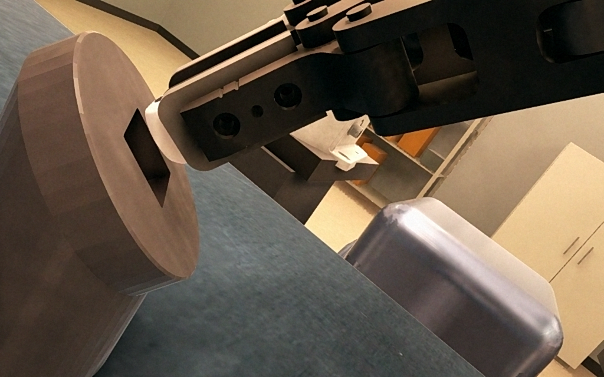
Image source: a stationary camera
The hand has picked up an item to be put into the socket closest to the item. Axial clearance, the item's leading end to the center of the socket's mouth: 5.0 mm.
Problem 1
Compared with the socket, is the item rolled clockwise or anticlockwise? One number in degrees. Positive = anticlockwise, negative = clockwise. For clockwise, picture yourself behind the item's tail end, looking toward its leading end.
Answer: 0
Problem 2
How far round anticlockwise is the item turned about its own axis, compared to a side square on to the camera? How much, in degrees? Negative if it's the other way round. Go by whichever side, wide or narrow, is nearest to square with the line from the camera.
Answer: 16
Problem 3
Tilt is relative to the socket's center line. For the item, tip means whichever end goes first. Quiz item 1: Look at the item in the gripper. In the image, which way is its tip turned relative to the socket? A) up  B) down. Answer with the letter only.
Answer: B
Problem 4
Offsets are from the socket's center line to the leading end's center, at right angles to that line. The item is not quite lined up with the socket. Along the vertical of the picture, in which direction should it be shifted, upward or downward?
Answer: Downward
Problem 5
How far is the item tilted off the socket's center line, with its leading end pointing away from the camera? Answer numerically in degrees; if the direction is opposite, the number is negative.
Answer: 3
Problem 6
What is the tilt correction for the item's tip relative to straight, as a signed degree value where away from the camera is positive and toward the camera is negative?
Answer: -3°
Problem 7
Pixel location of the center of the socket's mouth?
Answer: (149, 156)
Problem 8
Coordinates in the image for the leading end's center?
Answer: (161, 135)
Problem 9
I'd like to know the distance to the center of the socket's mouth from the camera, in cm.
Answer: 14.5 cm
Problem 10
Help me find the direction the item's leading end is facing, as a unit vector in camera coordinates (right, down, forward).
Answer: [-0.91, 0.41, 0.10]
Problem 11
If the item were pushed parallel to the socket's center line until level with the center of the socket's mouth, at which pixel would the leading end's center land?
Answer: (144, 141)
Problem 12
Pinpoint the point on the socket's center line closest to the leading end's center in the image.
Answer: (166, 150)
